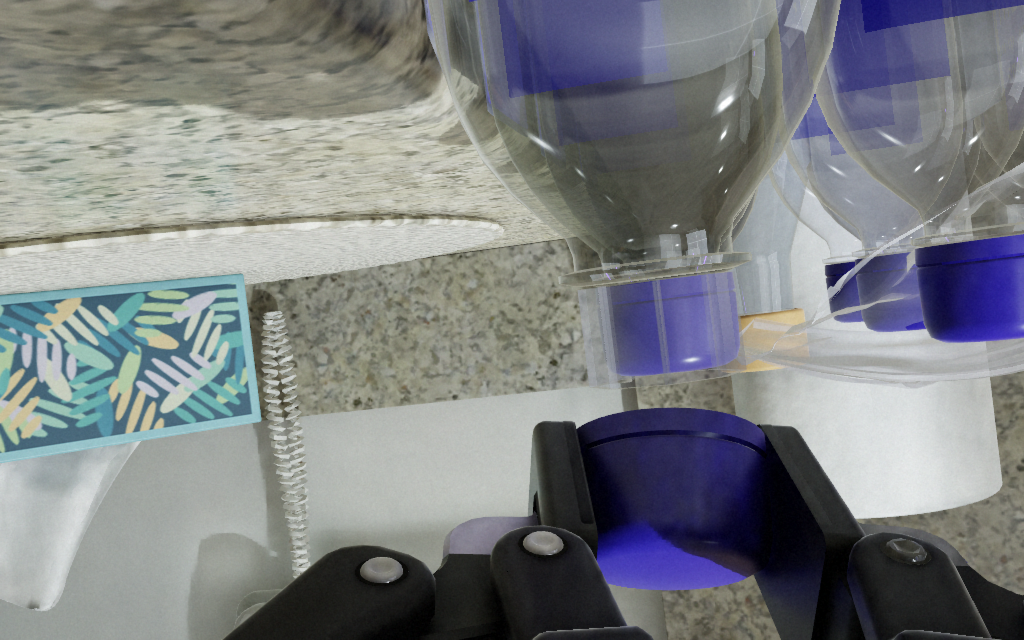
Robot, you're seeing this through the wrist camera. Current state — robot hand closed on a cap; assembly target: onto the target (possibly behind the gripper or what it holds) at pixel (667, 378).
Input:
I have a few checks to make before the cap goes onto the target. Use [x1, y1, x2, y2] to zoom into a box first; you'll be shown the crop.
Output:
[490, 300, 830, 640]
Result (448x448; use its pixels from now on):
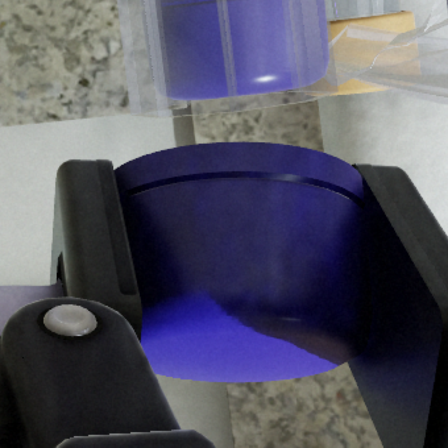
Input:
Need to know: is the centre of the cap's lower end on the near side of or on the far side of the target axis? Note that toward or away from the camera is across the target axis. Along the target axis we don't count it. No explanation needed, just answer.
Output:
Near side
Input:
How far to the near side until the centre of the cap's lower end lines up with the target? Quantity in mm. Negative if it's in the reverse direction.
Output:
-9
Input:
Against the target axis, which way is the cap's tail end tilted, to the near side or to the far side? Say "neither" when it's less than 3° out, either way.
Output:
Near side
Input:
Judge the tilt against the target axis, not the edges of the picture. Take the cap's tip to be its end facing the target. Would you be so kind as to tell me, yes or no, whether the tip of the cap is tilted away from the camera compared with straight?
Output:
Yes
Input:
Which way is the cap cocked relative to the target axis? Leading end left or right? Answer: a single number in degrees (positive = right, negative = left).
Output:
4
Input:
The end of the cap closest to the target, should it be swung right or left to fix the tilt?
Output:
It should be swung left.
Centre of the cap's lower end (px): (230, 189)
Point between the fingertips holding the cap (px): (221, 233)
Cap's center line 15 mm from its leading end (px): (235, 314)
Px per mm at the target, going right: 8.1
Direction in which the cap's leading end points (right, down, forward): [0.02, -0.89, 0.45]
